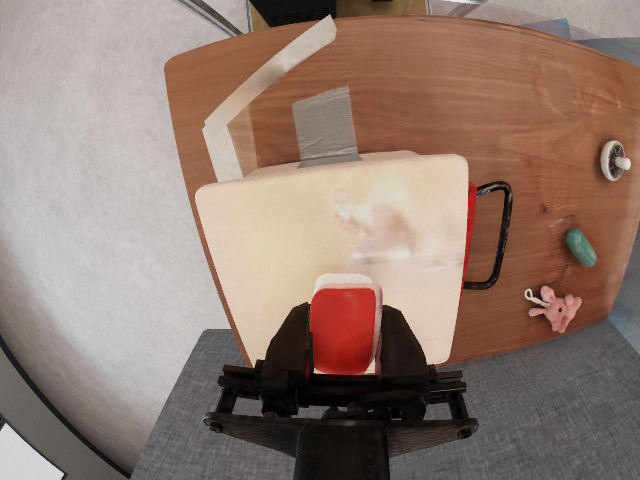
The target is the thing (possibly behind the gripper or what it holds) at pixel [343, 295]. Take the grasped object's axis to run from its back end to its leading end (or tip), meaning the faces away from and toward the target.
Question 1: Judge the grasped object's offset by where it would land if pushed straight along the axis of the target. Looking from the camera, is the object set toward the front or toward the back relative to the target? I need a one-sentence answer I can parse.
It is set toward the front.
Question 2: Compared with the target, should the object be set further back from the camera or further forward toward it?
Further back
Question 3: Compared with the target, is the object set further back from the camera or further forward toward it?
Further forward
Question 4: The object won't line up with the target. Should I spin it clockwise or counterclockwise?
Spin it 7.3° counterclockwise.
